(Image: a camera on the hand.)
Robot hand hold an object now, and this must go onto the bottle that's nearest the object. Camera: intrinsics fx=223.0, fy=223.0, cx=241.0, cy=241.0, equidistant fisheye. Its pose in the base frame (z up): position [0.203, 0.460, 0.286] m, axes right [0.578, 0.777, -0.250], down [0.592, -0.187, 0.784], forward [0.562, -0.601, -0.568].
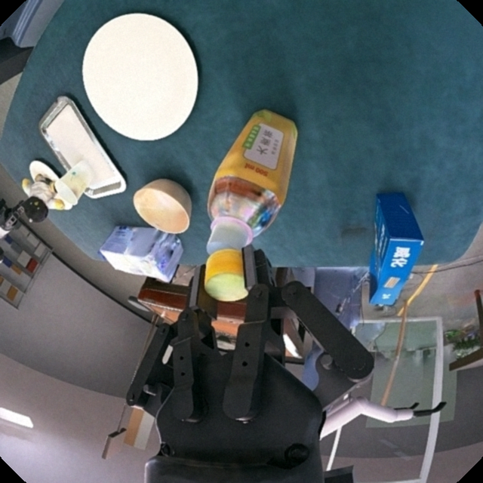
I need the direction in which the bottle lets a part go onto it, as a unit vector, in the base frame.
[0.00, 0.00, -1.00]

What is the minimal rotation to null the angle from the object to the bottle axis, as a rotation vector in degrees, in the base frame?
[22, 2, 0]

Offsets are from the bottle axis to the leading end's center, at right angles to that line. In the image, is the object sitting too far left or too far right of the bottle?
Right

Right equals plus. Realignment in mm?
-6.4 mm

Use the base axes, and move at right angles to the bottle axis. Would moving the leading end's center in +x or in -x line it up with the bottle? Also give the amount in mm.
-x, 5.7 mm

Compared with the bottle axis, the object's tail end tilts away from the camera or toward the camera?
Toward

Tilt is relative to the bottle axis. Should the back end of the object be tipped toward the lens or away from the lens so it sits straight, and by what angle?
Away from the lens, 18°

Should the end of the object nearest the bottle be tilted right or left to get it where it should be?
right

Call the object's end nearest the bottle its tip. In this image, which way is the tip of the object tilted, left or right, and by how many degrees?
Left, 13 degrees

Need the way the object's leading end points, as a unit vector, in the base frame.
[0.03, -0.37, -0.93]

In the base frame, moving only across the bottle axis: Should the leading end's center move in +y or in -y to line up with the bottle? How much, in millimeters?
-y, 3.2 mm
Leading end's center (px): [228, 265]
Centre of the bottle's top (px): [223, 253]
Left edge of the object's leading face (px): [206, 261]
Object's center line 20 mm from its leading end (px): [228, 287]
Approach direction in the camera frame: [0.25, -0.78, 0.57]
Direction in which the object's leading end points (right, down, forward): [-0.04, -0.64, 0.76]
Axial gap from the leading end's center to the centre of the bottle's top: 7.2 mm
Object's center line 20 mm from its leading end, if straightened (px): [220, 290]
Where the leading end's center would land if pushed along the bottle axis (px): [231, 257]
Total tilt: 22 degrees
